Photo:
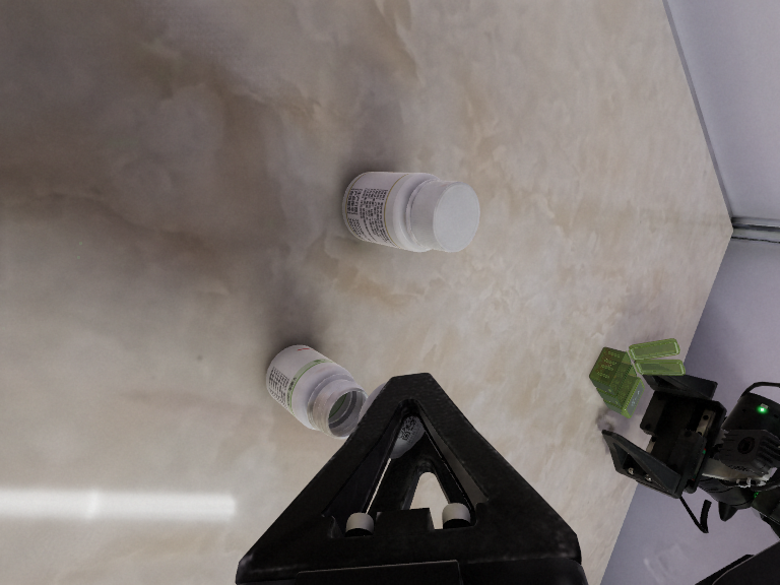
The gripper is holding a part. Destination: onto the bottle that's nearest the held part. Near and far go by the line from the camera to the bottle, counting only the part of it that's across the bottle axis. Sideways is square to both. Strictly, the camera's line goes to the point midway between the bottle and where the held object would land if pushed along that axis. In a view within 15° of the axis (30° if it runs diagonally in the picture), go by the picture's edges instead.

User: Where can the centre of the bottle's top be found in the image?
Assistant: (348, 414)

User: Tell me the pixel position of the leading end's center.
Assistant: (384, 412)

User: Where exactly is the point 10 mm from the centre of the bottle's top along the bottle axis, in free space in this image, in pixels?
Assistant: (363, 425)

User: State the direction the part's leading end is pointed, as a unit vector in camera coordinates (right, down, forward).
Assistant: [-0.67, -0.26, 0.70]

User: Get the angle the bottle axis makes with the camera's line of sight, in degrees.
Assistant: 45

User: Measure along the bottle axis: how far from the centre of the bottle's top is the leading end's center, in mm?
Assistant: 18.6 mm

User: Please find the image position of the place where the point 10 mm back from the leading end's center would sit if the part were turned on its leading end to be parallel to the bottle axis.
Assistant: (402, 423)

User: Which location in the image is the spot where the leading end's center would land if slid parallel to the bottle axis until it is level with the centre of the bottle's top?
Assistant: (355, 392)

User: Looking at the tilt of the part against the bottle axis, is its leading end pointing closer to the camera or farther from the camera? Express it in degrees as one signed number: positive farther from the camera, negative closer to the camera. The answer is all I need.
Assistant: -4

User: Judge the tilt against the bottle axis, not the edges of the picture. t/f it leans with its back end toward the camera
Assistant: false
